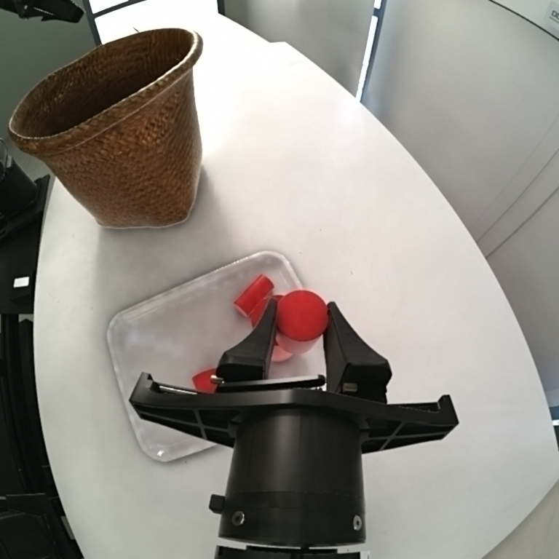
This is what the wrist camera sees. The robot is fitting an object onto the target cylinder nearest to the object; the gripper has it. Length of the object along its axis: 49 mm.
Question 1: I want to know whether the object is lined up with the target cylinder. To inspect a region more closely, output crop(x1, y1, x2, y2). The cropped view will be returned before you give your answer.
crop(220, 250, 400, 430)
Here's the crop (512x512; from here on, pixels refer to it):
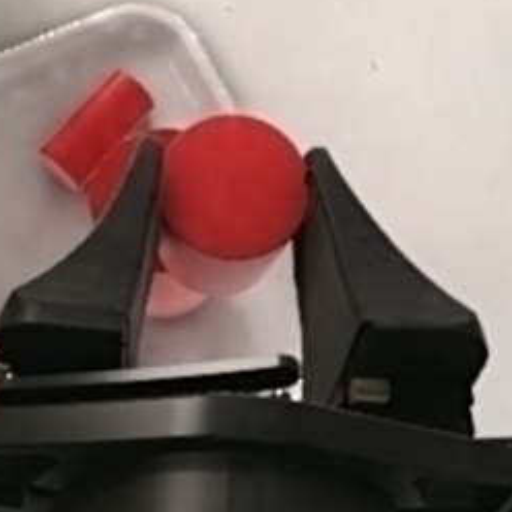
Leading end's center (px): (218, 236)
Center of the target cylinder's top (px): (165, 198)
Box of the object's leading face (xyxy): [156, 178, 278, 296]
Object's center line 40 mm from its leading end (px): (230, 195)
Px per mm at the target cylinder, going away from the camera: 3.2
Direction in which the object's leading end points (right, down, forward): [-0.02, 0.42, 0.91]
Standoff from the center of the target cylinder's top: 0.45 cm
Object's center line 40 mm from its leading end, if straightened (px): (231, 195)
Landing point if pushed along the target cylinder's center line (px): (216, 240)
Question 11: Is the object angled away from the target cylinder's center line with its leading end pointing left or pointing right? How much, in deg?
Right, 0.1°
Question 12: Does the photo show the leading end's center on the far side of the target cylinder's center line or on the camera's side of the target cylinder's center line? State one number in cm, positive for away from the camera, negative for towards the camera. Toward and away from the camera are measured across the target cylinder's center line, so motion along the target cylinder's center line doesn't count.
-1.01
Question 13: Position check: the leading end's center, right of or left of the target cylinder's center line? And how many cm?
Right, 1.68 cm
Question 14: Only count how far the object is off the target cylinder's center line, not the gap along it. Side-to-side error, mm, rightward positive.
16.8 mm
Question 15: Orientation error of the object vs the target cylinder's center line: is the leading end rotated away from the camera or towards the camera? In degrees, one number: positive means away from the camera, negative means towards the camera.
0.2
